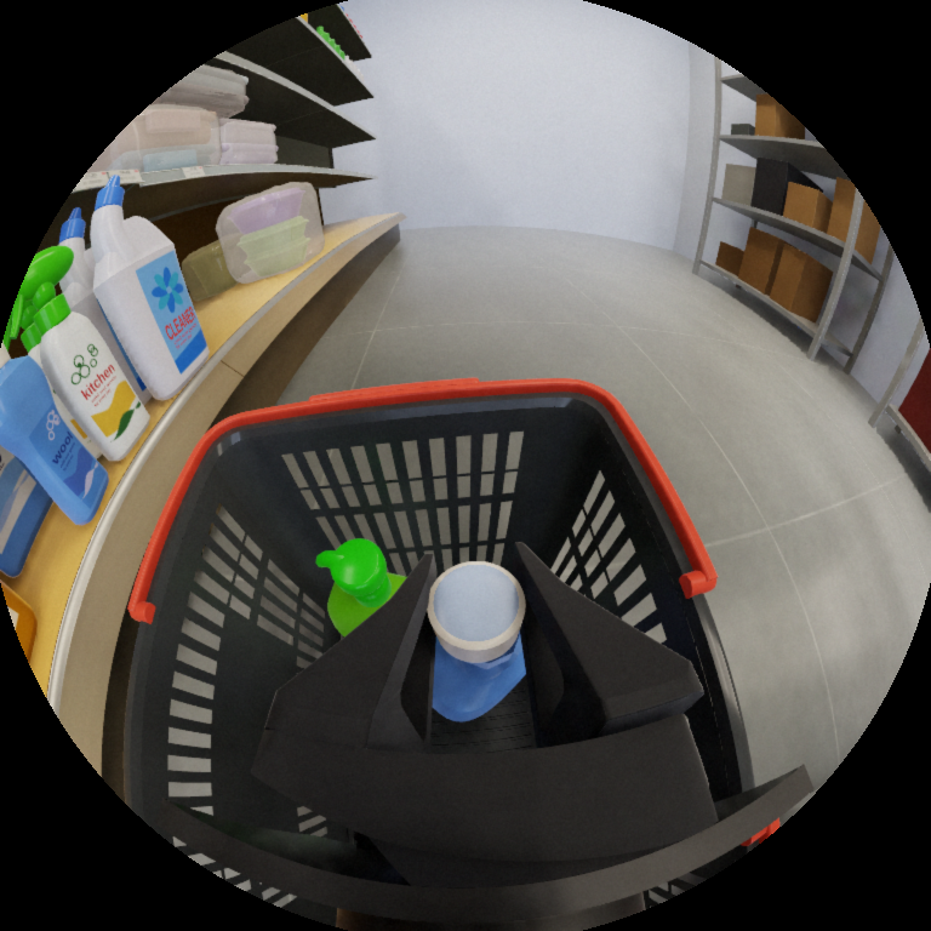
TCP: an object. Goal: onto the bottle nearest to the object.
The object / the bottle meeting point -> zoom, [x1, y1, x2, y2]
[380, 530, 540, 690]
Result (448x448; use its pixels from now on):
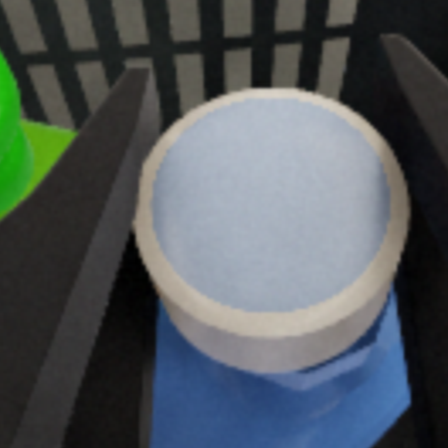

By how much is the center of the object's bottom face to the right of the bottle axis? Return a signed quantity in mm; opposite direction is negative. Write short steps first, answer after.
Bottom at (274, 262), bottle at (302, 282)
Gap along the axis ≈ 2.9 mm
Pushed straight on, it lands at (273, 268)
Its miss has a component of 28.5 px to the left
Scale that way ≈ 7.85 px/mm
Offset = 28.5 / 7.85 = 3.6 mm
Final answer: -3.6

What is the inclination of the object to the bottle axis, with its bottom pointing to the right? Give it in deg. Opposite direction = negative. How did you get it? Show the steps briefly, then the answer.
Bottom at (274, 262)
20 mm back along its center line: (270, 205)
If it were straight, that would be at (275, 214)
The difference has a component of 4.7 px to the left
At about 9.41 px/mm, that's 4.7 / 9.41 = 0.5 mm
Its back end leans asin(0.5 / 20) = 1° that way, so its bottom points to the right
Final answer: 1

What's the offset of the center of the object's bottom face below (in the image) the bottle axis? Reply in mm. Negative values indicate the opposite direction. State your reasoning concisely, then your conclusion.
Bottom at (274, 262), bottle at (302, 282)
Gap along the axis ≈ 2.9 mm
Pushed straight on, it lands at (273, 268)
Its miss has a component of 15.0 px toward the top of the picture
Scale that way ≈ 7.3 px/mm
Offset = 15.0 / 7.3 = 2.1 mm
Final answer: -2.1

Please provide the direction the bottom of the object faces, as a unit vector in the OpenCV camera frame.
[0.05, 0.71, 0.70]

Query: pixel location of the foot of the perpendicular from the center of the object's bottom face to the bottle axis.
(303, 277)
